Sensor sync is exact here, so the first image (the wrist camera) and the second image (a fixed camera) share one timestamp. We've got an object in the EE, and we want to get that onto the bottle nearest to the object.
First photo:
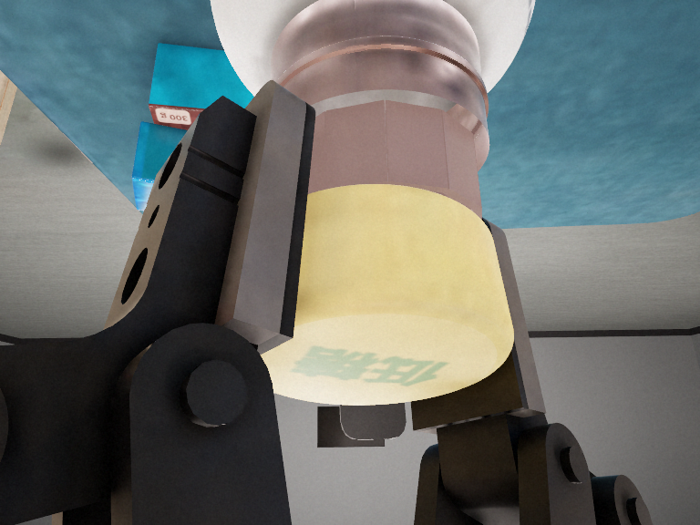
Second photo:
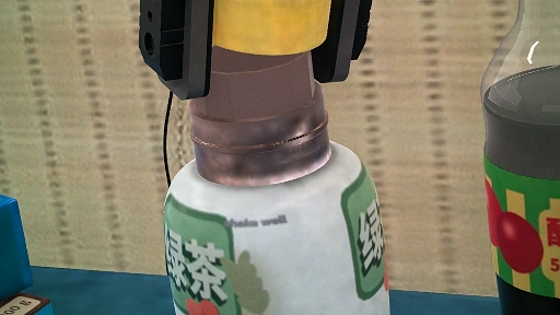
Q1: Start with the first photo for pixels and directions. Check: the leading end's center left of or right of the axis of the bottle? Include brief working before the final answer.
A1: Leading end at (366, 268), bottle at (379, 230)
Gap along the axis ≈ 7.4 mm
Pushed straight on, it lands at (365, 226)
Its miss has a component of 14.6 px left
Scale that way ≈ 5.89 px/mm
Offset = 14.6 / 5.89 = 2.5 mm
Answer: Left

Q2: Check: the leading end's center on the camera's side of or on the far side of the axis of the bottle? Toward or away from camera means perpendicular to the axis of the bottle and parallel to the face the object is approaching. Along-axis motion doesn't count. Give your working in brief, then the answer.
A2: The first photo: leading end at (366, 268), bottle at (379, 230)
The second photo: leading end at (256, 26), bottle at (250, 54)
Let g be the gap along the axis, d the offset away from the first photo's camera, and s the offset to the right in the first photo
s ≈ -2.5 mm
In the first photo it looks 6.0 mm out along the axis: 0.92 g + 0.38 d + 0.01 s = 6.0
In the second photo it looks 2.7 mm across the axis (right is positive): -0.93 d - 0.36 s = 2.7
Solving: g = 7.3 mm, d = -1.9 mm
Answer: Camera's side

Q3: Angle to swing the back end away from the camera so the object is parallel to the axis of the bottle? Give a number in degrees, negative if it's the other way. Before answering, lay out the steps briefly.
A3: If it were straight, the object would be seen about 72° from end-on
It's seen about 58° from end-on
Its back end leans 72 - 58 = 14° towards the camera, so its leading end points away from the camera
Answer: +14
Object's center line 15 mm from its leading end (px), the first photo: (370, 355)
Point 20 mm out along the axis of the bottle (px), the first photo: (384, 348)
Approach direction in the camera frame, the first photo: [-0.02, -0.95, 0.32]
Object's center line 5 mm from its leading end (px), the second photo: (257, 10)
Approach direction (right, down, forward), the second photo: [0.12, 0.92, 0.37]
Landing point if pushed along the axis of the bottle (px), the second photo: (259, 51)

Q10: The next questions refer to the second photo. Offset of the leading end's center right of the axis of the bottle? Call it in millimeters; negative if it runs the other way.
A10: +2.7

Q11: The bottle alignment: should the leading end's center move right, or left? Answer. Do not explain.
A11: Left
